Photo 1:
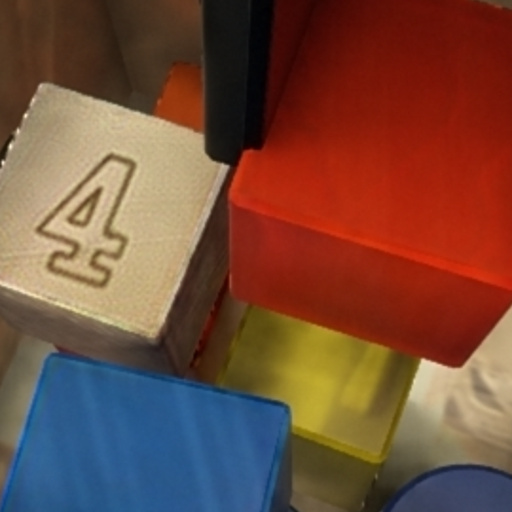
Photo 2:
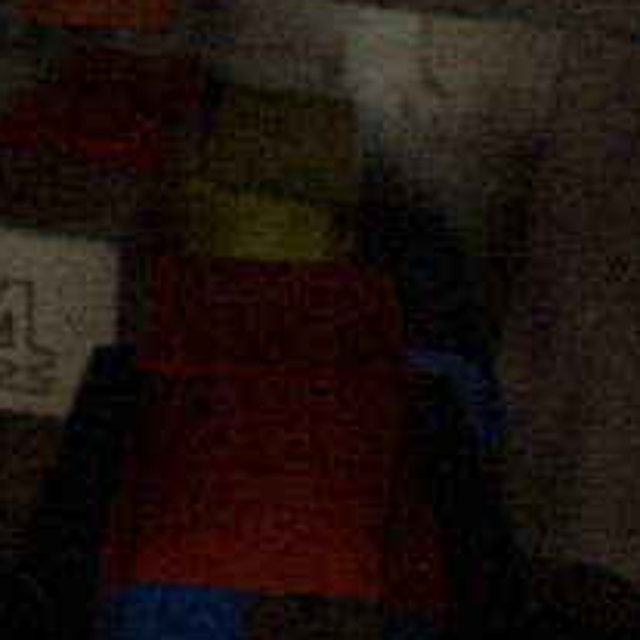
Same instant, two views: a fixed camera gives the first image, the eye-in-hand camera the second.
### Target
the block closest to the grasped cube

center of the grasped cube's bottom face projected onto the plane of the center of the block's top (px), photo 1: (359, 320)
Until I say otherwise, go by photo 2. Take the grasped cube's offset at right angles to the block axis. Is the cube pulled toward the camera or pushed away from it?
pulled
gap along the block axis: 34.7 mm
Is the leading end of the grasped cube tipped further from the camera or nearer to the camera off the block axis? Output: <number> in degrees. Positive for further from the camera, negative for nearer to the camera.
1
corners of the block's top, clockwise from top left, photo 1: (273, 237), (445, 296), (384, 466), (206, 399)
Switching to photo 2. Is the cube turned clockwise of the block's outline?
No.
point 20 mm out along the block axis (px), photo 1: (331, 303)
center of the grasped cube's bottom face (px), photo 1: (377, 228)
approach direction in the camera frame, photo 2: [0.06, -0.40, 0.92]
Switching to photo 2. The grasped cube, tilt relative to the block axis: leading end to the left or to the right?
left
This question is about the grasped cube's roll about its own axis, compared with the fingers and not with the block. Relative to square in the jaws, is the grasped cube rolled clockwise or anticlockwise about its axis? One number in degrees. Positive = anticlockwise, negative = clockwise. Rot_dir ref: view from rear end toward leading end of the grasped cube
1
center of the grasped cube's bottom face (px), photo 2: (269, 355)
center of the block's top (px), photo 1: (326, 347)
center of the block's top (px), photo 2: (262, 270)
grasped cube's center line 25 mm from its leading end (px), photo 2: (264, 478)
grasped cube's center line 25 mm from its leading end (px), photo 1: (412, 124)
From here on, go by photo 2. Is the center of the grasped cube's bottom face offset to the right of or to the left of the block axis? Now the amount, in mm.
right, 3.0 mm
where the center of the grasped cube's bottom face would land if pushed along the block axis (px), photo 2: (286, 241)
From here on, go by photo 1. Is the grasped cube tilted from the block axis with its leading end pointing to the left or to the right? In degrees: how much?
left, 3°
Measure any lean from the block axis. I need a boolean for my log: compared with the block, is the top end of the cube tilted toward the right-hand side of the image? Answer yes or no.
yes
